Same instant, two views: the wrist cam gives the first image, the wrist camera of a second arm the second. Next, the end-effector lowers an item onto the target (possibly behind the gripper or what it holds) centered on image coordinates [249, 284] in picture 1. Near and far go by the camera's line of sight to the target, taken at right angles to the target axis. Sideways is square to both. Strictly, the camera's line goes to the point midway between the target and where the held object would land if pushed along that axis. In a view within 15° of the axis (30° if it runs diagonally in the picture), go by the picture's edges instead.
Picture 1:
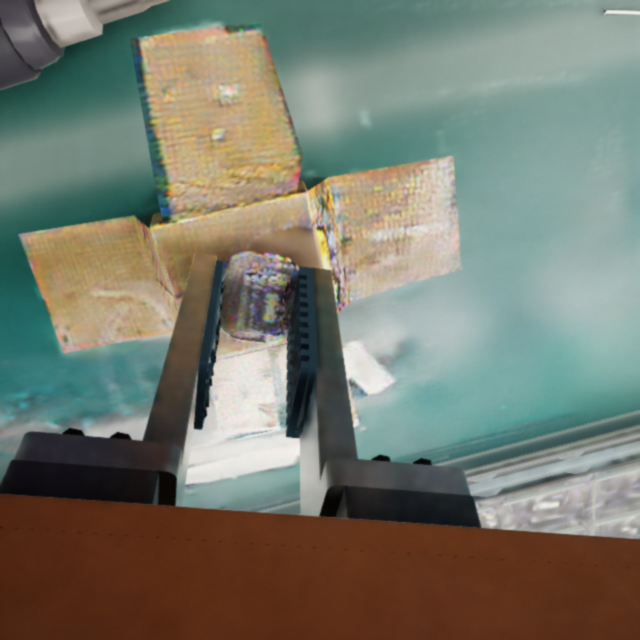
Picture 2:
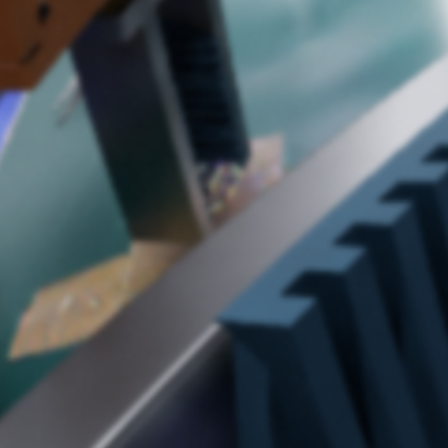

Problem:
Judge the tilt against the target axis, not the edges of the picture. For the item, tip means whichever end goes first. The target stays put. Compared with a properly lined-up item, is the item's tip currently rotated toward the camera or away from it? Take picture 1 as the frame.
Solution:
The tip is rotated 2° toward the camera.
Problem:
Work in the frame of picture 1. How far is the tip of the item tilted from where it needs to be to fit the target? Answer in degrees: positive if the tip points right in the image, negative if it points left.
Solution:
+5°
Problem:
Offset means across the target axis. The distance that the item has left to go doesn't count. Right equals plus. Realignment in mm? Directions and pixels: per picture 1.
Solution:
-2.4 mm
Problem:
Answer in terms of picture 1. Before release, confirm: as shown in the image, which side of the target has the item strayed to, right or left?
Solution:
Right
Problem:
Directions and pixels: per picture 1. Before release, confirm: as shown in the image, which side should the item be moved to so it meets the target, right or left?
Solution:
Left
